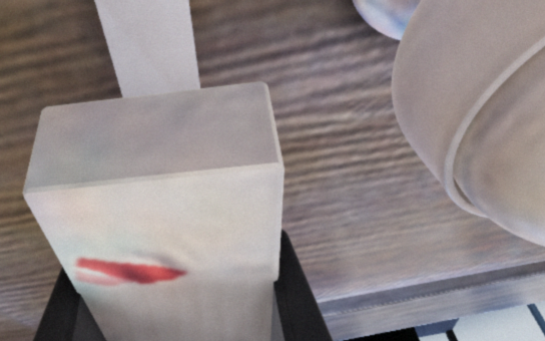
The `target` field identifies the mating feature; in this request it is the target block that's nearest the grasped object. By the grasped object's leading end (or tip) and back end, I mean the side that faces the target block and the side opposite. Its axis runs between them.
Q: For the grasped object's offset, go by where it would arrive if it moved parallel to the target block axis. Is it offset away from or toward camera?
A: Away

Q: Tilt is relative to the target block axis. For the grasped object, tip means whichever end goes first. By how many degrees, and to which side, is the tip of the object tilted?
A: 6° to the right
